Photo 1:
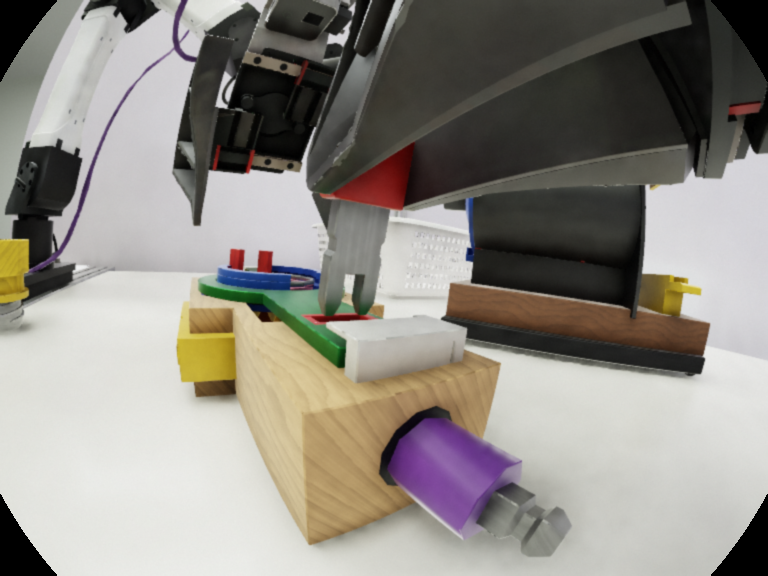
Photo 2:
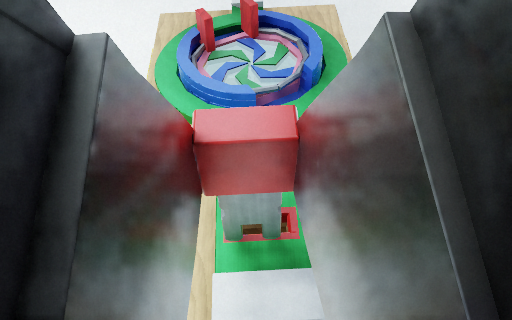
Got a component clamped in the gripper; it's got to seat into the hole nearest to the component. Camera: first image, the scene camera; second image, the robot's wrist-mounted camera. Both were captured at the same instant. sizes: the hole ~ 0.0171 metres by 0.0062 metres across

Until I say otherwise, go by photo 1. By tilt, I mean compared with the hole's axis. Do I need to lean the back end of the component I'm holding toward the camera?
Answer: No.

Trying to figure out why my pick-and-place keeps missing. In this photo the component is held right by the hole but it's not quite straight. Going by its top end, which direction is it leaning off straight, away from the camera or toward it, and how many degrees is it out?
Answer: Toward the camera, 6°

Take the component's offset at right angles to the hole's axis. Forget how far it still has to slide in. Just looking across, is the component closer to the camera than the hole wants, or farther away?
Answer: closer

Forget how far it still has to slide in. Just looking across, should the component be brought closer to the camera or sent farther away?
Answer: farther away

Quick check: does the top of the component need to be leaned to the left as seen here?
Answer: Yes.

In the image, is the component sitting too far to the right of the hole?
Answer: Yes

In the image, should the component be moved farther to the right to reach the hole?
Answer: No
